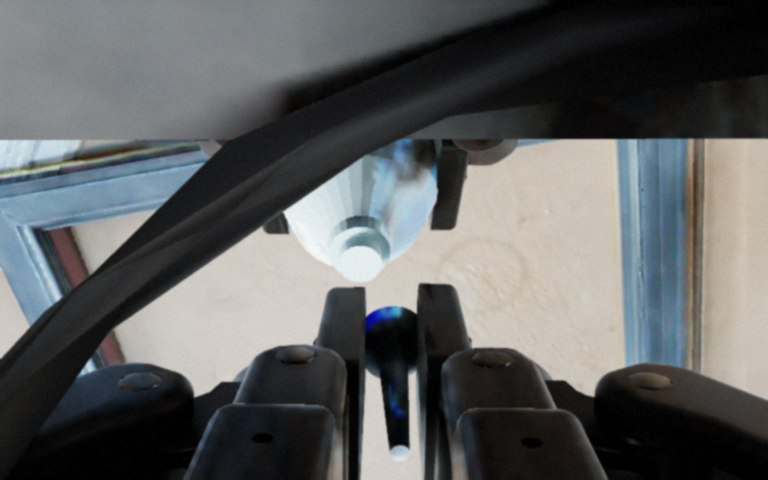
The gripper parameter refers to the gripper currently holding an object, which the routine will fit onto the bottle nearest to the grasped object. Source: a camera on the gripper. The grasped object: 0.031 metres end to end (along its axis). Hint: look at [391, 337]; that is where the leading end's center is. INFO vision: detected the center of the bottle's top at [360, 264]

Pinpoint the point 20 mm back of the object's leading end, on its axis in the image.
[397, 407]
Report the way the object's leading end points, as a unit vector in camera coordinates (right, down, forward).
[-0.04, -0.47, 0.88]
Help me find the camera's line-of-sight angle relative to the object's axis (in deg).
34°
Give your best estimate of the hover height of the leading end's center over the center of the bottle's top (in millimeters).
27.2 mm
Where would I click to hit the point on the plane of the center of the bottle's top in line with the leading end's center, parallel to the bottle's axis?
[386, 255]
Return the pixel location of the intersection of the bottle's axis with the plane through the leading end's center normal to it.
[361, 346]
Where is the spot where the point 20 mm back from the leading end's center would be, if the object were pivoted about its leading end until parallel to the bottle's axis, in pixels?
[396, 413]
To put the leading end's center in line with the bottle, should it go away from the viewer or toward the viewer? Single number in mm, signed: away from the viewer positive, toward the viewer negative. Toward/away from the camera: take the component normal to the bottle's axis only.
1.8
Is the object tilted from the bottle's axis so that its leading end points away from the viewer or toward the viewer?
Away
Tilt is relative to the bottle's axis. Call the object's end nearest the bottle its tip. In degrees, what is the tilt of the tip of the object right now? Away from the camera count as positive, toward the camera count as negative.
+4°
